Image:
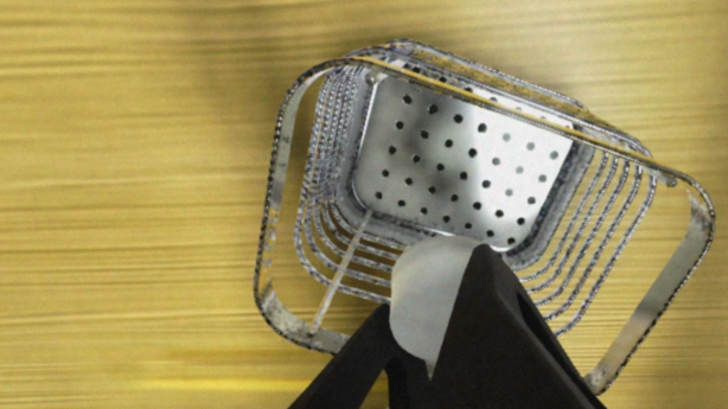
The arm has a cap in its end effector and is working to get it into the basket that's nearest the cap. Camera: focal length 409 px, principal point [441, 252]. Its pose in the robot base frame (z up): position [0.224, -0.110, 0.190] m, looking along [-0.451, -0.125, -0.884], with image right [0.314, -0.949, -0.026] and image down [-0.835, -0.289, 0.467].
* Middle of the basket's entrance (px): [466, 221]
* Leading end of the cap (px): [448, 279]
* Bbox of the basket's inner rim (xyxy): [292, 36, 673, 349]
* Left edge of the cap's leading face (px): [391, 282]
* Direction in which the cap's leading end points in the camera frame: [-0.01, -0.61, 0.79]
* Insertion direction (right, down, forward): [0.03, -0.47, 0.88]
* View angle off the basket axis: 24 degrees
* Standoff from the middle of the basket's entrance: 19.6 mm
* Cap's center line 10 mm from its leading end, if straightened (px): [447, 300]
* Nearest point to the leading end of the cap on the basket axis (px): [468, 250]
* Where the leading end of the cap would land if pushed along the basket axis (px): [448, 247]
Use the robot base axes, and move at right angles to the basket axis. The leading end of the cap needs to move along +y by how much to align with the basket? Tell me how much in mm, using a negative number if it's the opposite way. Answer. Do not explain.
-2.3
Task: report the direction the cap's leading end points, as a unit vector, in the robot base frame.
[0.15, 0.09, -0.98]
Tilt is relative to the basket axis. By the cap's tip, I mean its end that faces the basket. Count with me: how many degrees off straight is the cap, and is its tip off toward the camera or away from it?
10 degrees, toward the camera.
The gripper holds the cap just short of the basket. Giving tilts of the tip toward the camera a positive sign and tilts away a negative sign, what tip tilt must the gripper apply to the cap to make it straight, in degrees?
-10°
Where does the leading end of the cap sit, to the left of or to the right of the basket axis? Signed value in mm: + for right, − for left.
-5.9
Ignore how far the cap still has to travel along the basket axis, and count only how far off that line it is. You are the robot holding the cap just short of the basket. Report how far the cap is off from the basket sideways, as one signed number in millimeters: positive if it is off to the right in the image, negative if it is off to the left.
-5.9 mm
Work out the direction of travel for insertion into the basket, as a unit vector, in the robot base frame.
[0.00, 0.00, -1.00]
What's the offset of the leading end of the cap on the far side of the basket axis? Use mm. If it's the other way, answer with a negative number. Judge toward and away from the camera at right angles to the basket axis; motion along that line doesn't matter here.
+9.2
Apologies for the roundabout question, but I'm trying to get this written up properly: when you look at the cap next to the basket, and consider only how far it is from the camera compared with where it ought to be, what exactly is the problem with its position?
It's too far from the camera
